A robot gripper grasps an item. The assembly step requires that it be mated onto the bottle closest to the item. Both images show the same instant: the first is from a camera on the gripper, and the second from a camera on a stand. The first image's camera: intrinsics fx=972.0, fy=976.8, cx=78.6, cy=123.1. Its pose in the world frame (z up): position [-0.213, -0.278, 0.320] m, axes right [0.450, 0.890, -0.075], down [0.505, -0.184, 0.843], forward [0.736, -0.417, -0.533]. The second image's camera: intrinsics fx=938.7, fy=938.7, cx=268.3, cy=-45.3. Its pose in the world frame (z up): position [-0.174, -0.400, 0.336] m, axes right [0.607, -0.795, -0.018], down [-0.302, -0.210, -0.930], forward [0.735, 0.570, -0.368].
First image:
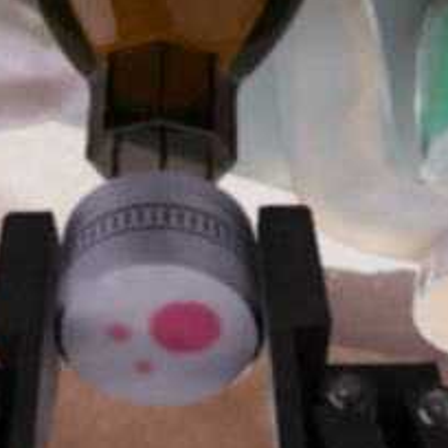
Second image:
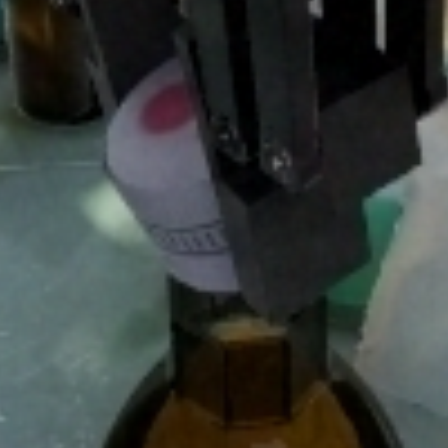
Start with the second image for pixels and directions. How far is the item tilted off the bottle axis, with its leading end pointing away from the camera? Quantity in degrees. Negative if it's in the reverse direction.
10
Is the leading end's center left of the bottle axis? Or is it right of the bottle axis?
right
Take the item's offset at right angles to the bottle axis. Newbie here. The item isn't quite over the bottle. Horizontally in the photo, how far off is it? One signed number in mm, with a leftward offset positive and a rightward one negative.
-1.4 mm
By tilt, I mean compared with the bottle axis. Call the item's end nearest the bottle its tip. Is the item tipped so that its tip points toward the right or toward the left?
Its tip points toward the right.
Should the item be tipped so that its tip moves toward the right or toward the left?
Its tip should move toward the left.
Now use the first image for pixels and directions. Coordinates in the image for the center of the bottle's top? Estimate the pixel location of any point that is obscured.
(160, 160)
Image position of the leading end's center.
(158, 248)
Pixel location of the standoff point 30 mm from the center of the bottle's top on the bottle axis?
(154, 345)
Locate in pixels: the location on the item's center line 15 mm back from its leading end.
(158, 320)
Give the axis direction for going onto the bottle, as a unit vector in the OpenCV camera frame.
[0.08, -0.84, 0.53]
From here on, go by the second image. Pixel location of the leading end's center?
(253, 201)
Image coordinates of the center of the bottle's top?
(246, 287)
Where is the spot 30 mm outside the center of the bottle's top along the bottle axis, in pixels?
(240, 105)
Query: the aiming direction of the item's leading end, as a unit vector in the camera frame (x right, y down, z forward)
[0.38, 0.78, 0.50]
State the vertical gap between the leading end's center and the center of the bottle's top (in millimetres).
14.2 mm
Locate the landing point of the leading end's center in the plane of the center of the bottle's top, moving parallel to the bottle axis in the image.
(255, 283)
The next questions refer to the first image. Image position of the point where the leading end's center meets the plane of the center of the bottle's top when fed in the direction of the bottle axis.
(161, 165)
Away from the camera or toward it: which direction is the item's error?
Away from the camera.
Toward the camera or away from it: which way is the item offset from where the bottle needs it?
Away
